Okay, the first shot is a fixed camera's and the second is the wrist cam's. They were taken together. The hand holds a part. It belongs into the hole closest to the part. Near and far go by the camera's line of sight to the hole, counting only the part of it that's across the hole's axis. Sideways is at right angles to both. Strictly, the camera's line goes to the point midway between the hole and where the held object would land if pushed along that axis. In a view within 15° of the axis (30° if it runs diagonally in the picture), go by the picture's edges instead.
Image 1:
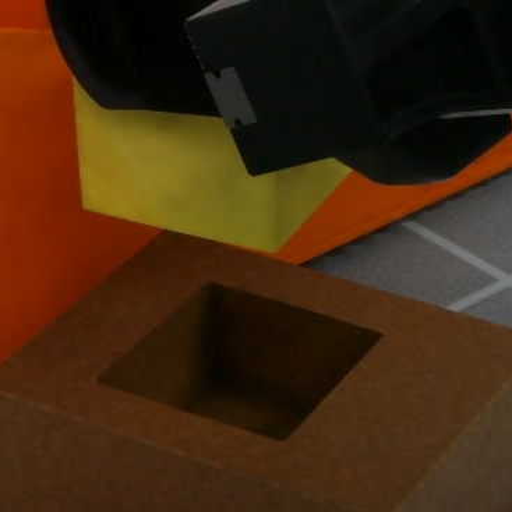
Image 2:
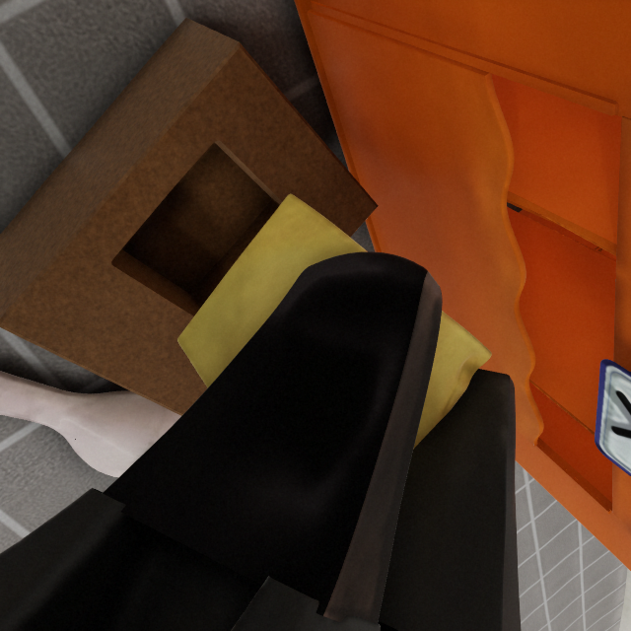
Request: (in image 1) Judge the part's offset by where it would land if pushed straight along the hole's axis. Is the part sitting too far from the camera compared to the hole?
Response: Yes
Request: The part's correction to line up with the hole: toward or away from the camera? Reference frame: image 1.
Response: Toward
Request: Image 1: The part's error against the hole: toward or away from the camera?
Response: Away
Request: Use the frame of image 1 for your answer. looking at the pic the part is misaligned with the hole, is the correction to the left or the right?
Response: to the right
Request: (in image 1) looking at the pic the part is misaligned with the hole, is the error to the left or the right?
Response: to the left
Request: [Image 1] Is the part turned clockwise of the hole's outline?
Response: No.
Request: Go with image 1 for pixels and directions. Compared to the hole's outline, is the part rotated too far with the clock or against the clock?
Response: against
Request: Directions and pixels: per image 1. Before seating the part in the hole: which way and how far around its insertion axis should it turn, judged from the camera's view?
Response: clockwise 4°
